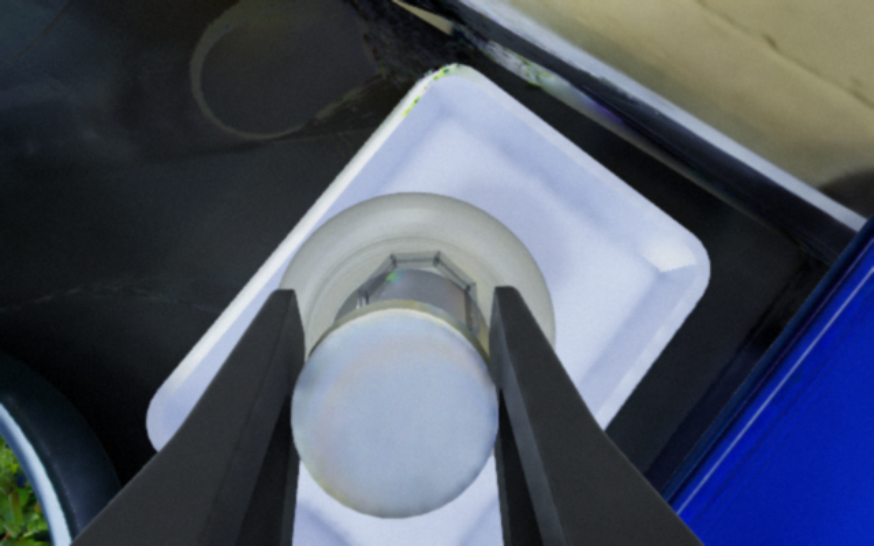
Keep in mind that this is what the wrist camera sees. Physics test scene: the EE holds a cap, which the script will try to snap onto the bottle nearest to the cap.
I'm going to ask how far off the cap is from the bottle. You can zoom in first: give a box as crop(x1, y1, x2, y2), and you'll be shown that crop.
crop(180, 76, 650, 546)
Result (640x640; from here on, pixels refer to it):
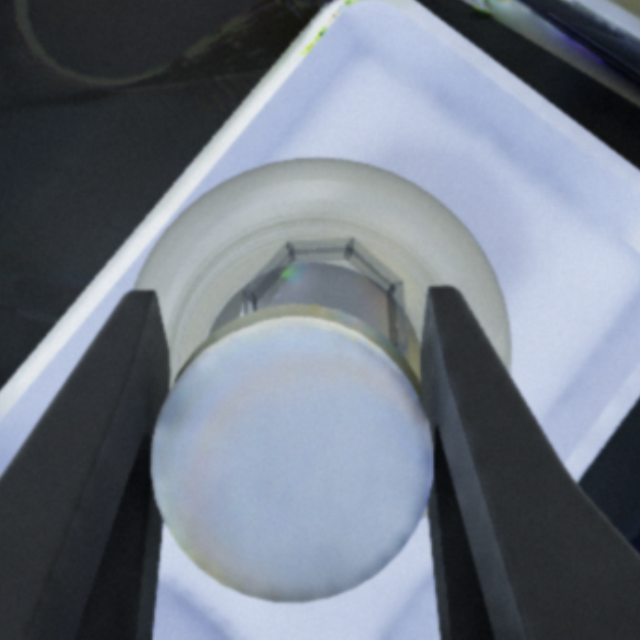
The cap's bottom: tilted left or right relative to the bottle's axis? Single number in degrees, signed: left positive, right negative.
-1.1
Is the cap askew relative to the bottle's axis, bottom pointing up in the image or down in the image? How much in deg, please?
up, 6.0°
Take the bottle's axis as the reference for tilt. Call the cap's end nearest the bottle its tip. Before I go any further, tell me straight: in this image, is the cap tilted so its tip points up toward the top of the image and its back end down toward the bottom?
Yes
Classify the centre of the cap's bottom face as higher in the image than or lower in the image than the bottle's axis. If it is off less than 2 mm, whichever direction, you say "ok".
lower
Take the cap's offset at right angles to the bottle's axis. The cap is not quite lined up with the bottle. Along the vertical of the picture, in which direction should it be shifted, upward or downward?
Upward
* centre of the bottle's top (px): (324, 318)
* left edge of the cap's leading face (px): (162, 438)
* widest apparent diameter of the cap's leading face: 271 px
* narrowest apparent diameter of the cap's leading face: 266 px
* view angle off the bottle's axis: 4.8°
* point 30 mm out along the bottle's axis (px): (329, 297)
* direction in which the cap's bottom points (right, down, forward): [-0.02, 0.03, 1.00]
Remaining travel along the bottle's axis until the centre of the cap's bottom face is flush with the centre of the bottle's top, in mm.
Unclear when looking along the axis: roughly 15 to 30 mm. A look from the side would settle it.
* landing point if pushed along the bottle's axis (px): (298, 432)
